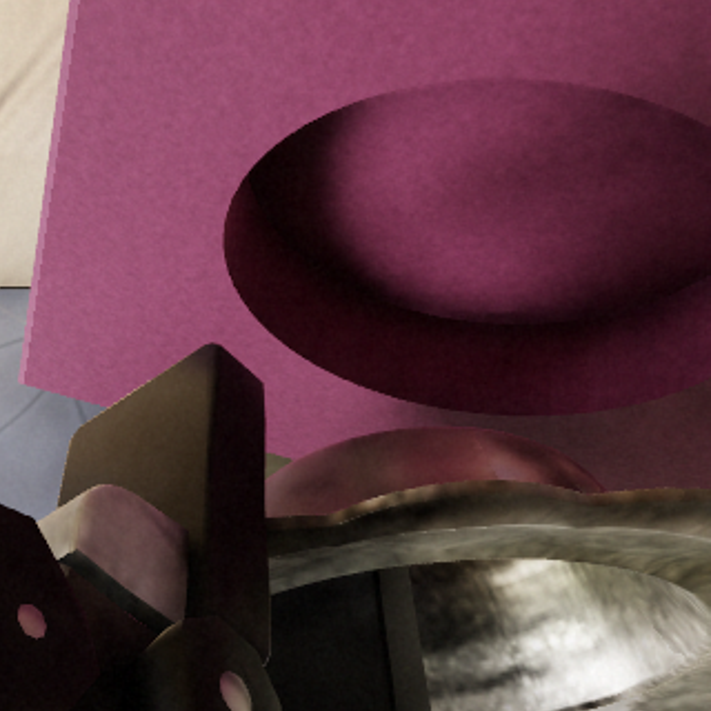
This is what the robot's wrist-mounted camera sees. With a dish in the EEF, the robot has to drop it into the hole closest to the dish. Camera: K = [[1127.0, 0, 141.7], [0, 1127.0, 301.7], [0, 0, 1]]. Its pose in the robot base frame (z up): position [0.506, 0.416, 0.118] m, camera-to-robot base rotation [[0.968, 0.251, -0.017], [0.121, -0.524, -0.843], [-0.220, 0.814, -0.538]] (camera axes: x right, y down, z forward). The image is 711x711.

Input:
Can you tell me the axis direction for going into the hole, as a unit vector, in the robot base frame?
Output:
[0.00, 0.00, -1.00]
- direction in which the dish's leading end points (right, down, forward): [-0.01, -0.81, 0.58]
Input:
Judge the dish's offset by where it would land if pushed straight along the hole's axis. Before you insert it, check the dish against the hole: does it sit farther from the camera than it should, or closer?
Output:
Farther
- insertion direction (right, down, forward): [0.22, -0.81, 0.54]
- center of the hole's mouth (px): (491, 278)
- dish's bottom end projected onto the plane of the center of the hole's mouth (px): (415, 409)
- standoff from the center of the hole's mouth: 12.6 mm
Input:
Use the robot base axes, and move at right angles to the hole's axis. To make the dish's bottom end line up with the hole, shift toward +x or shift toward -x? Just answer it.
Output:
-x
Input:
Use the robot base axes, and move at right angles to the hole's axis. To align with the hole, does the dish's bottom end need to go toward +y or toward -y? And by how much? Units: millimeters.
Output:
32.0 mm +y
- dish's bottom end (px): (407, 493)
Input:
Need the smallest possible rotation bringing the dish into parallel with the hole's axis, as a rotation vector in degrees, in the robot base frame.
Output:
[4, -13, 0]
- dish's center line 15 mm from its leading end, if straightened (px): (395, 603)
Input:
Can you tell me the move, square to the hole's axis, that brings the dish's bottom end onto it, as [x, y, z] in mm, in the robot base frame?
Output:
[-1.9, 32.0, 0.0]
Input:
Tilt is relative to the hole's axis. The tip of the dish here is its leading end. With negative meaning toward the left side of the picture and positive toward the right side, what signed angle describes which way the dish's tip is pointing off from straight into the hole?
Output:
-13°
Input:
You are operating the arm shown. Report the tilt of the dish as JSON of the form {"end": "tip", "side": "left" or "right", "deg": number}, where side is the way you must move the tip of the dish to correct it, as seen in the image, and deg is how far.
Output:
{"end": "tip", "side": "right", "deg": 13}
